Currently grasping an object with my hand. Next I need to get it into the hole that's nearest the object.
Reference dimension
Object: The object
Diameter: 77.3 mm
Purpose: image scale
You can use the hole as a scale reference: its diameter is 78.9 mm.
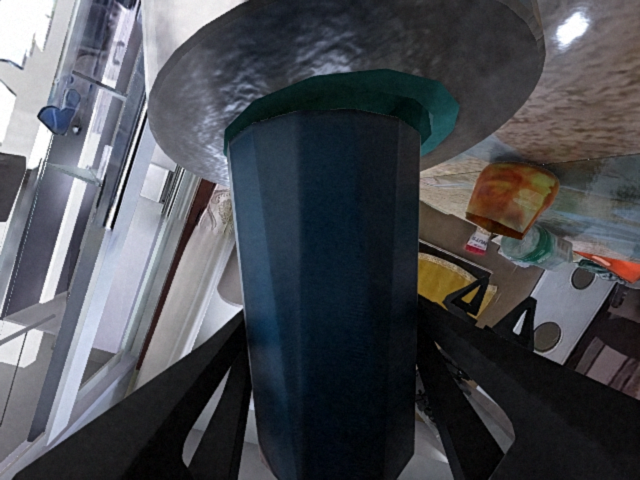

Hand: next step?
Swing the object's back end 4.0° right and 2.7° towards the camera, pivoting on its leading end. Move the object 6.3 mm right and 5.3 mm away from the camera. Then push it straight in.
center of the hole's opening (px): (337, 151)
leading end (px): (323, 157)
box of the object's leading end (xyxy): [226, 105, 420, 181]
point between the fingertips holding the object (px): (329, 307)
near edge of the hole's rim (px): (334, 93)
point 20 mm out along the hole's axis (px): (342, 195)
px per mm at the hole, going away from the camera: 0.9
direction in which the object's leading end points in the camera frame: [-0.04, -1.00, 0.03]
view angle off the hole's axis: 66.6°
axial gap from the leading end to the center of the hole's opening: 3.8 mm
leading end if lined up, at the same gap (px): (338, 159)
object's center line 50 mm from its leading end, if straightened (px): (336, 274)
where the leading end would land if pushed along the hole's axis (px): (322, 148)
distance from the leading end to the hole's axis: 8.3 mm
